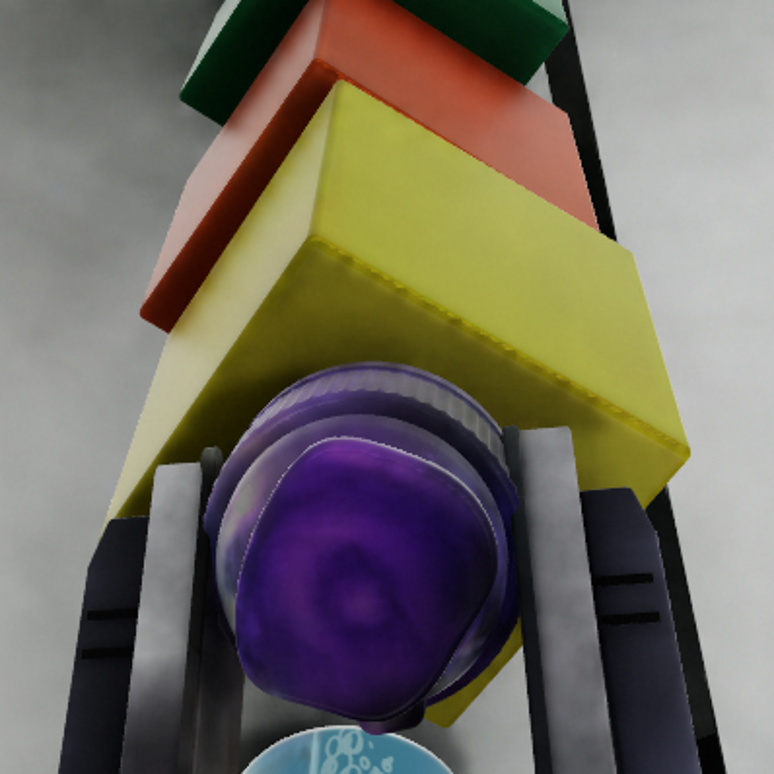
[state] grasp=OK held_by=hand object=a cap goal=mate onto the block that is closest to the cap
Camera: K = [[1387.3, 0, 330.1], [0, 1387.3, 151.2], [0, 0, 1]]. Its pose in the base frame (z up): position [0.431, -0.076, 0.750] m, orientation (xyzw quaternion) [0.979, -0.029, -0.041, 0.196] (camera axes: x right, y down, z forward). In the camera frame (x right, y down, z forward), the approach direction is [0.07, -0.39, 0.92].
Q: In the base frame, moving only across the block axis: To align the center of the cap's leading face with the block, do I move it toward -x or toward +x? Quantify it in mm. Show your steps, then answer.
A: Move to the right ≈ 1.0 mm, along [0.99, -0.11, 0.00]
Move away from the viewer ≈ 6.2 mm, along [-0.11, -0.99, 0.00]
x: 1.0 × 0.99 + 6.2 × -0.11 = 0.3 mm
=> +x, 0.3 mm
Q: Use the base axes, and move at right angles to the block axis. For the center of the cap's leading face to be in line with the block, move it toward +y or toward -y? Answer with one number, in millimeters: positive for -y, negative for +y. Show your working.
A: Move to the right ≈ 1.0 mm, along [0.99, -0.11, 0.00]
Move away from the viewer ≈ 6.2 mm, along [-0.11, -0.99, 0.00]
y: 1.0 × -0.11 + 6.2 × -0.99 = -6.2 mm
=> 6.2
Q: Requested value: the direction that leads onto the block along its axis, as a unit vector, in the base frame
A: [0.00, 0.00, -1.00]
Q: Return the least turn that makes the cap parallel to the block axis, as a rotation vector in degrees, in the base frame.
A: [23, 0, 0]
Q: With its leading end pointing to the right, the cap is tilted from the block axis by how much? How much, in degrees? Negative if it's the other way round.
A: 3
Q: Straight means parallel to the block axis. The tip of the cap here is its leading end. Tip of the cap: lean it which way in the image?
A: Left
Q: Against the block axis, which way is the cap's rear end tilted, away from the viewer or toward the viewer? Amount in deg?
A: toward, 23°
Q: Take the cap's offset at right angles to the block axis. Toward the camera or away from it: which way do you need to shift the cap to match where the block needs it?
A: Away
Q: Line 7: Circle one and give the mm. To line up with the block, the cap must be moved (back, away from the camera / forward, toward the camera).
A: Back, away from the camera, 6.2 mm
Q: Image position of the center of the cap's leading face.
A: [375, 510]
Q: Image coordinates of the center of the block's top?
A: [384, 504]
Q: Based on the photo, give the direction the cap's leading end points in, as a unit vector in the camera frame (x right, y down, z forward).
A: [0.10, 0.00, 1.00]
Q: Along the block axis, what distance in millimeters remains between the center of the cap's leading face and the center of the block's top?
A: 9.2 mm
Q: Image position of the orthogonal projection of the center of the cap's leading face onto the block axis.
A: [381, 558]
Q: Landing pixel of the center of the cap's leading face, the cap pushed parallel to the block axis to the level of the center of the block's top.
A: [378, 458]
